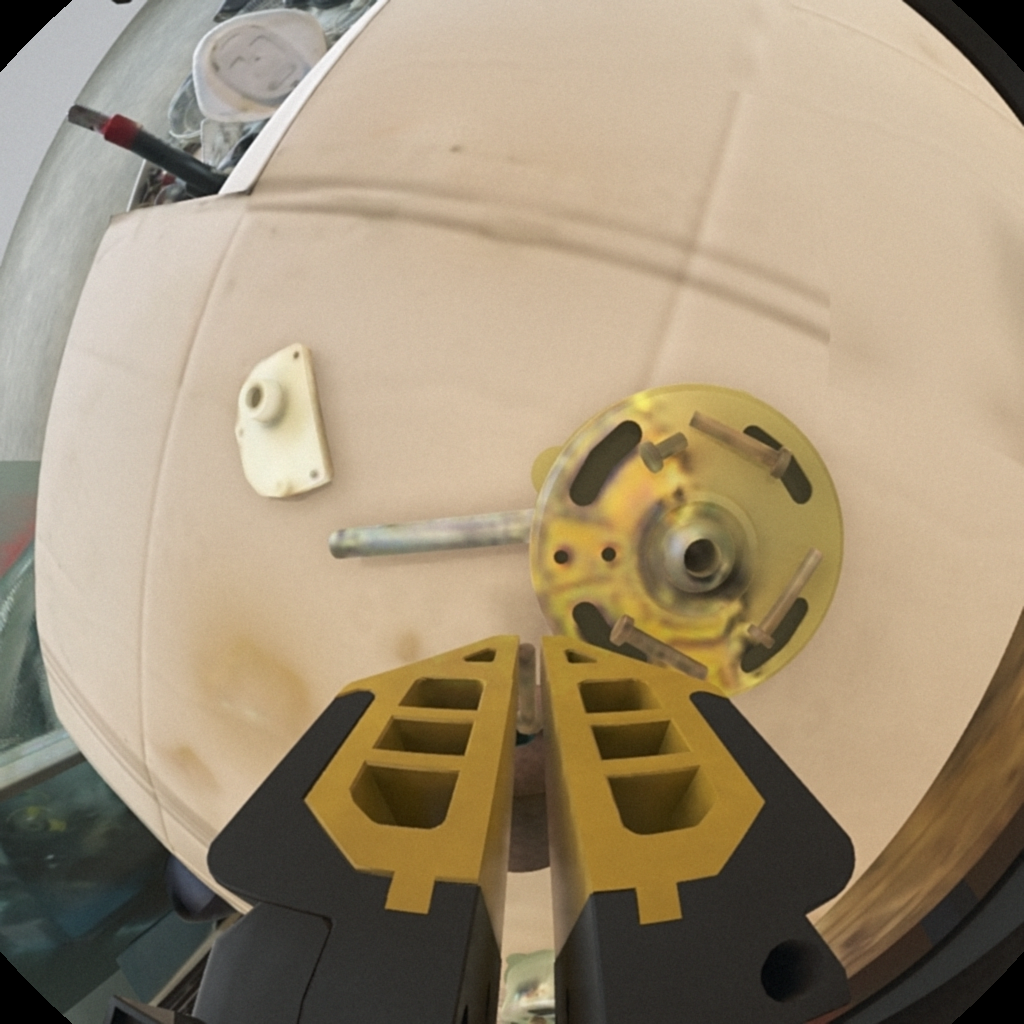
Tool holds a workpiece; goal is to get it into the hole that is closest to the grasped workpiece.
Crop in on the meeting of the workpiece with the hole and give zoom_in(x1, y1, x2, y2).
zoom_in(410, 650, 600, 840)
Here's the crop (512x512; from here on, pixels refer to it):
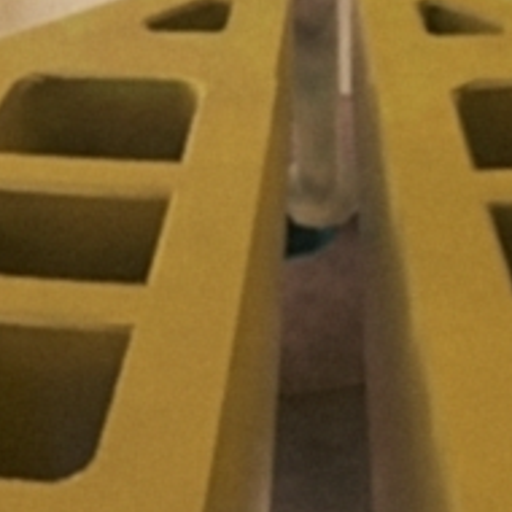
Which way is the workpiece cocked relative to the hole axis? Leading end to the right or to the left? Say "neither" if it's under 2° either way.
neither
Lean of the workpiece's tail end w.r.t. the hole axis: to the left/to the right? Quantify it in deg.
1° left
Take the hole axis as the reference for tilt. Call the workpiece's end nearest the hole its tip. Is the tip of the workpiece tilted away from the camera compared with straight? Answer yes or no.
yes
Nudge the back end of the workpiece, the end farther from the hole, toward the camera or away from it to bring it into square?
Away from it
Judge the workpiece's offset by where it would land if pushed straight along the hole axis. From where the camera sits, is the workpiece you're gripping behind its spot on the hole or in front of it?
Behind
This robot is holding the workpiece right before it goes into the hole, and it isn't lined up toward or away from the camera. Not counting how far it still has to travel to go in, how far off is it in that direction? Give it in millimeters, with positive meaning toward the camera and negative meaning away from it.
-1.8 mm
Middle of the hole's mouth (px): (287,223)
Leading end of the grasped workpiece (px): (321,199)
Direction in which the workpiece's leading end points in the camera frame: [0.05, 0.91, 0.42]
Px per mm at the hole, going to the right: 11.8
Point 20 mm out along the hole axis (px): (281,43)
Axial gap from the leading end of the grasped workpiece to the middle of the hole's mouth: 1.1 mm
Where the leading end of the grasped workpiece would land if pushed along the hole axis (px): (321,207)
